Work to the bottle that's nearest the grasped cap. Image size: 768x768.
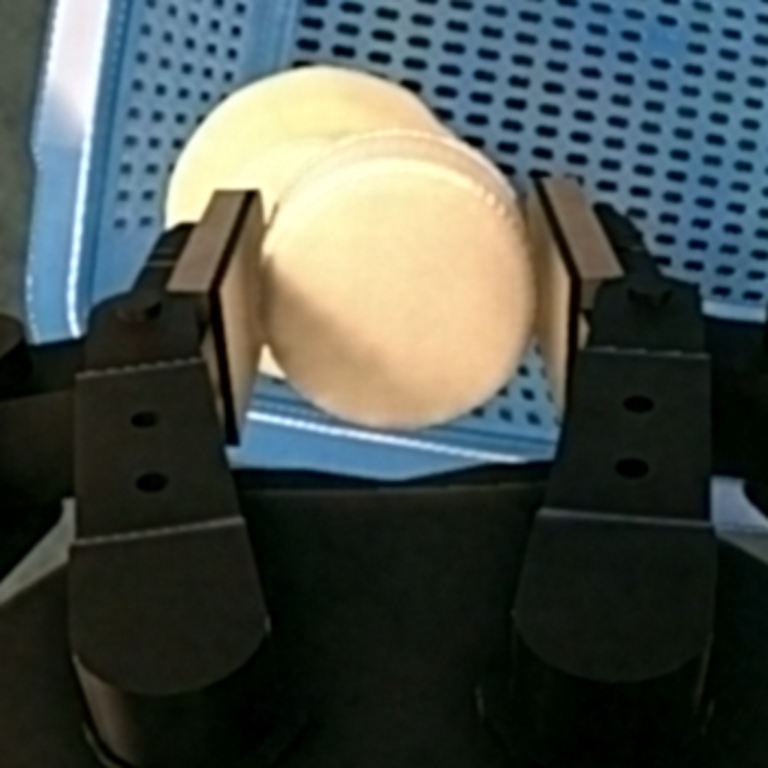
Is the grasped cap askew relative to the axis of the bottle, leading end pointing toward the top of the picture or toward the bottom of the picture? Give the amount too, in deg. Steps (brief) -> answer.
Leading end at (397, 255)
20 mm back along its center line: (397, 303)
If it were straight, that would be at (399, 275)
The difference has a component of 28.1 px toward the bottom of the picture
At about 7.42 px/mm, that's 28.1 / 7.42 = 3.8 mm
Its tail end leans asin(3.8 / 20) = 11° that way, so its leading end points toward the top of the picture
Answer: up, 11°
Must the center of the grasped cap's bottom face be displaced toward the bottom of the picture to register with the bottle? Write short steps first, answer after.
Leading end at (397, 255), bottle at (313, 248)
Gap along the axis ≈ 20.5 mm
Pushed straight on, it lands at (395, 239)
Its miss has a component of 8.5 px toward the top of the picture
Scale that way ≈ 5.81 px/mm
Offset = 8.5 / 5.81 = 1.5 mm
Answer: yes
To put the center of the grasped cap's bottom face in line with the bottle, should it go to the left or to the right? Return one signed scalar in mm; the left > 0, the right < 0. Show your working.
Leading end at (397, 255), bottle at (313, 248)
Gap along the axis ≈ 20.5 mm
Pushed straight on, it lands at (395, 239)
Its miss has a component of 82.8 px to the right
Scale that way ≈ 5.86 px/mm
Offset = 82.8 / 5.86 = 14.1 mm
Answer: +14.1
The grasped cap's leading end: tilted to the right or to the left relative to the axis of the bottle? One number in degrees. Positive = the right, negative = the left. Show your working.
Leading end at (397, 255)
20 mm back along its center line: (397, 303)
If it were straight, that would be at (399, 275)
The difference has a component of 1.8 px to the left
At about 7.55 px/mm, that's 1.8 / 7.55 = 0.2 mm
Its tail end leans asin(0.2 / 20) = 1° that way, so its leading end points to the right
Answer: +1
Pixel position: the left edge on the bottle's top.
(212, 247)
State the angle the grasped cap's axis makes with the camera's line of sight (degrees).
18°
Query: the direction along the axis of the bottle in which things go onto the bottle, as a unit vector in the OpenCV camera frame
[-0.04, -0.02, 1.00]
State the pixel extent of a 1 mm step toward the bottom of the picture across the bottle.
5.8
